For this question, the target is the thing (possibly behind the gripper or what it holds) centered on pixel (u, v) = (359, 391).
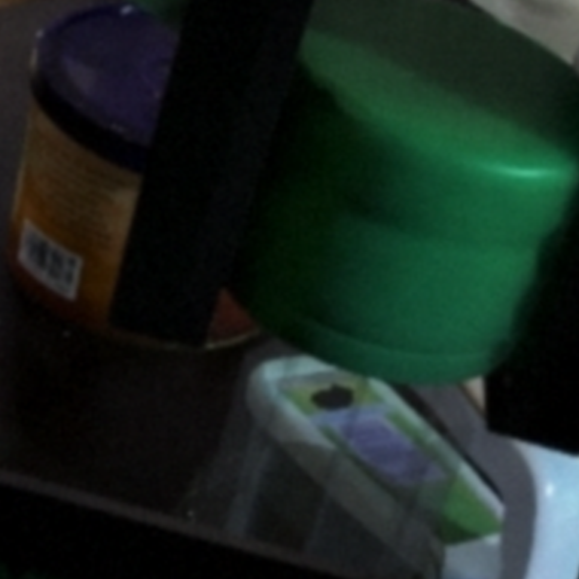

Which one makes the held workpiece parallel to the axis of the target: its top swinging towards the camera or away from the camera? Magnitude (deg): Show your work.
If it were straight, the held workpiece would be seen about 64° from end-on
It's seen about 59° from end-on
Its top leans 64 - 59 = 5° towards the camera, so its bottom points away from the camera
Answer: away, 5°
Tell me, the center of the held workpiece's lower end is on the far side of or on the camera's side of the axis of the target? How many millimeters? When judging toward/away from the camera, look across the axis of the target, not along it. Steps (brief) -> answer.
Bottom at (364, 282), target at (359, 391)
Gap along the axis ≈ 12.7 mm
Pushed straight on, it lands at (321, 417)
Its miss has a component of 35.6 px towards the camera
Scale that way ≈ 6.11 px/mm
Offset = 35.6 / 6.11 = 5.8 mm
Answer: camera's side, 5.8 mm
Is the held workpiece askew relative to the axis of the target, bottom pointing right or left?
left
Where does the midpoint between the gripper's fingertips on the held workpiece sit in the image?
(347, 327)
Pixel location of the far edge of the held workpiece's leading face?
(390, 207)
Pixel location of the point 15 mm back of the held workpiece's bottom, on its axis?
(431, 110)
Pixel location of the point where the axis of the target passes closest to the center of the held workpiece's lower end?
(402, 260)
